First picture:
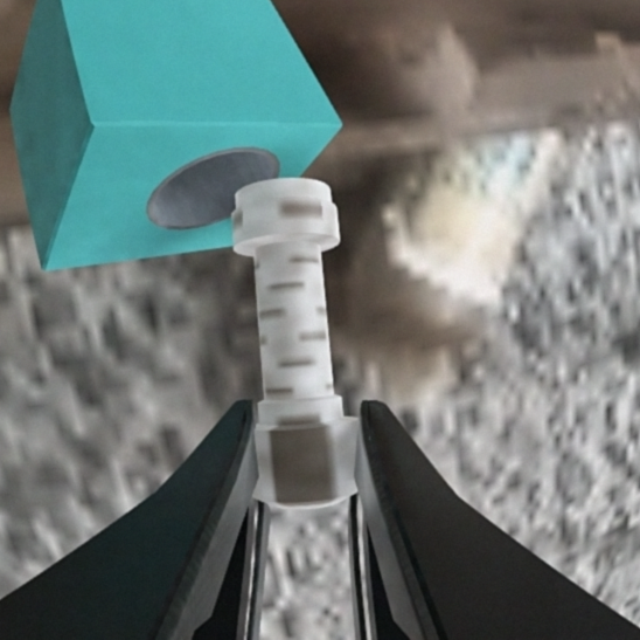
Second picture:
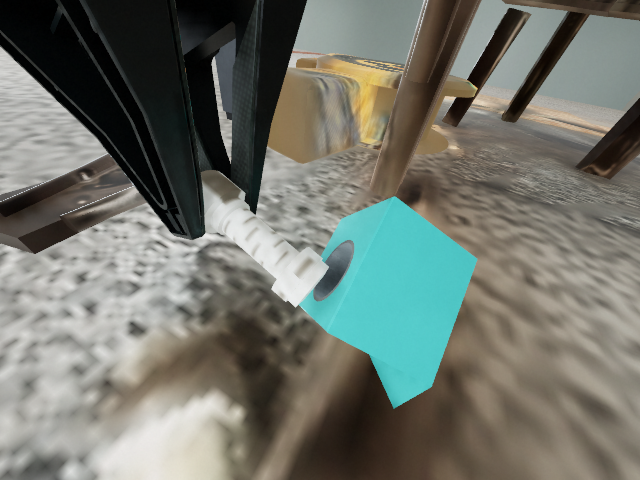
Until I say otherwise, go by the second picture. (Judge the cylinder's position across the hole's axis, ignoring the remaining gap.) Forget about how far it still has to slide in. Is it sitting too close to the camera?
Yes

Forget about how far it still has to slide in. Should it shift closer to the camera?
No

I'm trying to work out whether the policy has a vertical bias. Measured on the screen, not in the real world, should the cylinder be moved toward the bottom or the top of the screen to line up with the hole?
Top

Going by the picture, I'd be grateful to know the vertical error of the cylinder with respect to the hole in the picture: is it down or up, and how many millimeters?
Down, 9 mm

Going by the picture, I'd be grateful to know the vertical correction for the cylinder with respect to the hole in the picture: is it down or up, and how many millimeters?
Up, 9 mm

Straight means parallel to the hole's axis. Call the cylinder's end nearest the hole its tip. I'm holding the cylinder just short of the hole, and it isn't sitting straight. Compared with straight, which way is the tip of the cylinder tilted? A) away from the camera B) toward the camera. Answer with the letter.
B

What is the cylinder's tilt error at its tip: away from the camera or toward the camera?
The tip is off by 19° toward the camera.

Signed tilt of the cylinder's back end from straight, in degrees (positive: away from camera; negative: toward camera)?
+19°

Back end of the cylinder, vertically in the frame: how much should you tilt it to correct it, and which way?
10°, down

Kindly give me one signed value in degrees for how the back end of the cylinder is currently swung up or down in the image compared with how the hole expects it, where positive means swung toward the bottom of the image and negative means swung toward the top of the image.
-10°
